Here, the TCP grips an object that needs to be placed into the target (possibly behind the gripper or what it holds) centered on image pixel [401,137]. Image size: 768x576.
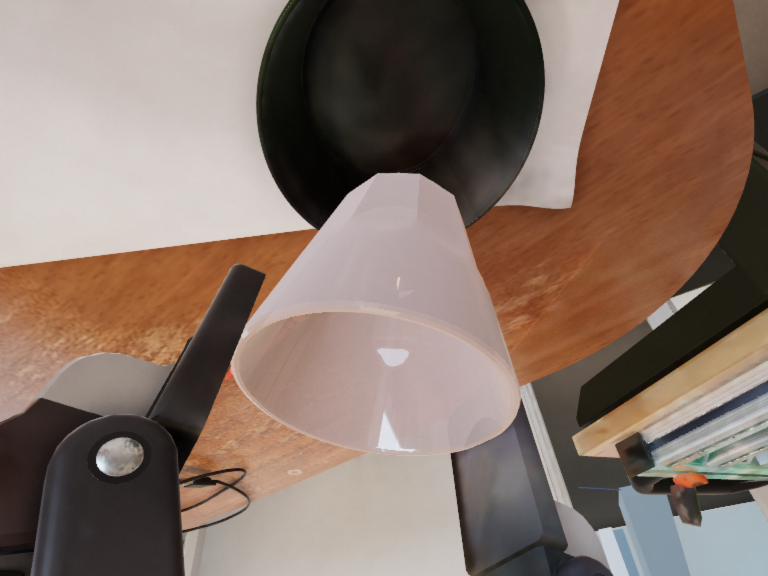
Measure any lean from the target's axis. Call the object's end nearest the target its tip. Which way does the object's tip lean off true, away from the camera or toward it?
Away
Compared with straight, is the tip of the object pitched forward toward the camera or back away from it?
The tip is pitched back away from the camera.
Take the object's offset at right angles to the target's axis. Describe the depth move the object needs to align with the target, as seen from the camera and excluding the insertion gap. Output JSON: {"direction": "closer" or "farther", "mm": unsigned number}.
{"direction": "closer", "mm": 16.7}
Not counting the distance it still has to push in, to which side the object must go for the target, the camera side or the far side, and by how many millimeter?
To the camera side, 16.7 mm.
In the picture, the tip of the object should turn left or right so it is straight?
left
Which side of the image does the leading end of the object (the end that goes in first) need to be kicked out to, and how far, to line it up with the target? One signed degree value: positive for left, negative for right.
13°
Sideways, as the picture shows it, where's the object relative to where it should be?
Too far left
